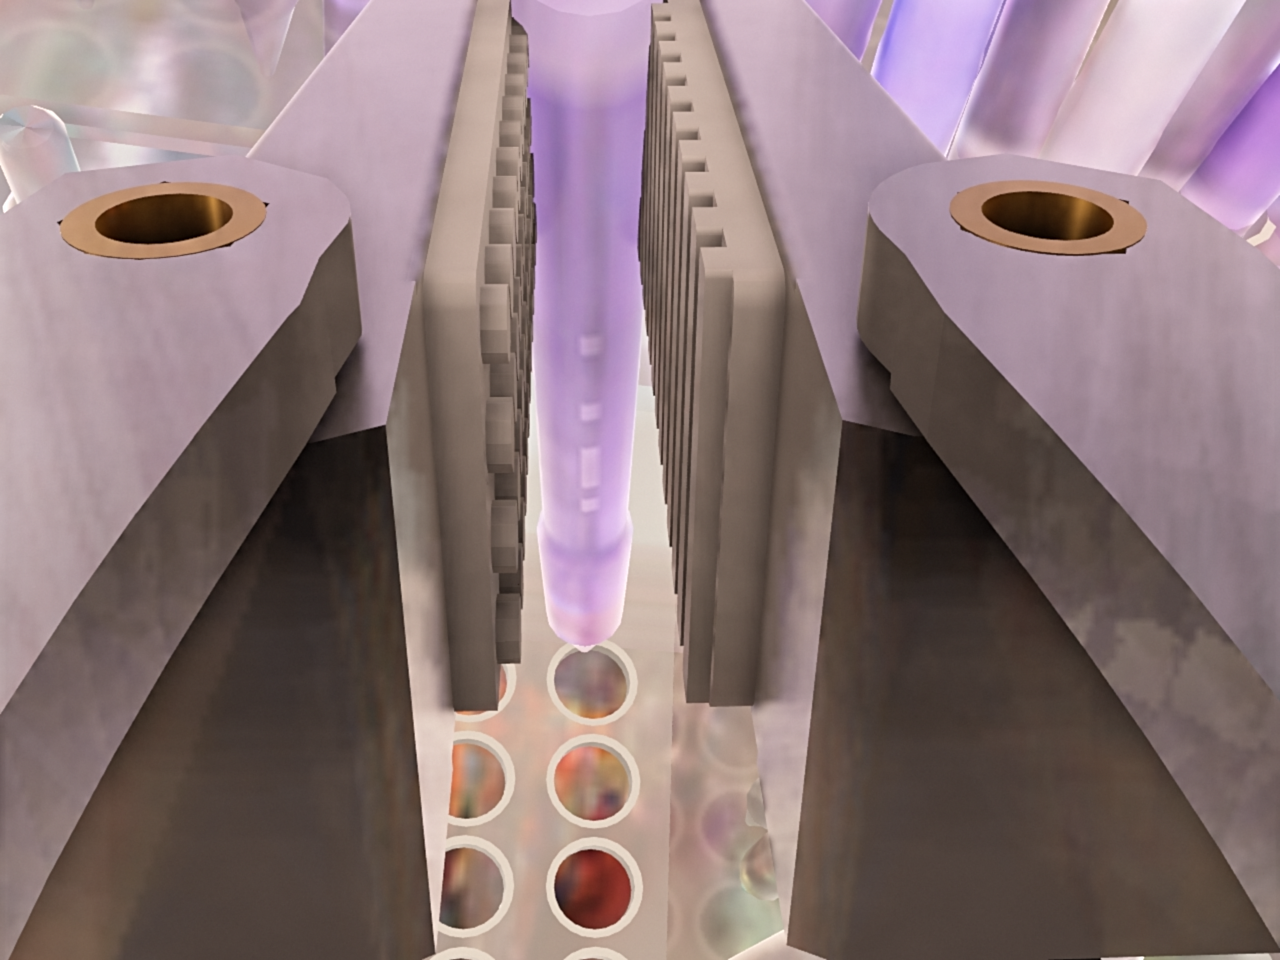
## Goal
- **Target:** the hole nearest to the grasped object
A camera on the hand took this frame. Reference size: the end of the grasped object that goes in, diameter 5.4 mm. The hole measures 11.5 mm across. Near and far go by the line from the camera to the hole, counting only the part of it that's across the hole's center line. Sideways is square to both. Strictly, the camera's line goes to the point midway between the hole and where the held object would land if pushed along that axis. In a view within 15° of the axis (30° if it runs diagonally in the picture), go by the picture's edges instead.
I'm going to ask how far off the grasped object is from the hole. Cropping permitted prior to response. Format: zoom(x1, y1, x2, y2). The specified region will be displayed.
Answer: zoom(470, 530, 700, 760)
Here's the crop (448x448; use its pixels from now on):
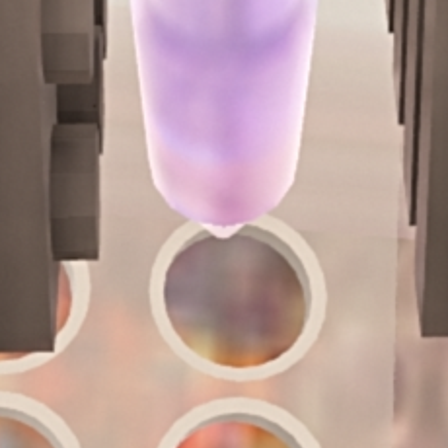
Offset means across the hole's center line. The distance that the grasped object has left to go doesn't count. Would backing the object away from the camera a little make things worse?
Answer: Yes
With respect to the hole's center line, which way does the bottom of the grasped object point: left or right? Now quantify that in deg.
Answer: Right, 7.8 degrees
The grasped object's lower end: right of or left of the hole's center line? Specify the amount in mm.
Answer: Left, 3.2 mm
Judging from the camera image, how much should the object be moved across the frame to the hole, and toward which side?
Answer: 3.2 mm toward the right
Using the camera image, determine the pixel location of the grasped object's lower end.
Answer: (223, 229)
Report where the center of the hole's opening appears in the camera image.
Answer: (238, 293)
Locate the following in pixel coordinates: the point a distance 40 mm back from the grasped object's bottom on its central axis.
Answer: (223, 22)
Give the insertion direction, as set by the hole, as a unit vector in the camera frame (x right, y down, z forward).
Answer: [-0.18, 0.42, 0.89]
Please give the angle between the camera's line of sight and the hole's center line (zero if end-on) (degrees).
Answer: 19.2 degrees
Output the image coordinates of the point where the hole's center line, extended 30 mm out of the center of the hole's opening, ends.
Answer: (307, 162)
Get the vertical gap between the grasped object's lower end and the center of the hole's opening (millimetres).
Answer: 6.3 mm
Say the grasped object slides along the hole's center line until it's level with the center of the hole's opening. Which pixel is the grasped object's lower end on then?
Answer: (210, 255)
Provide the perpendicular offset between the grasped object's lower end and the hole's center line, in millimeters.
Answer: 3.7 mm
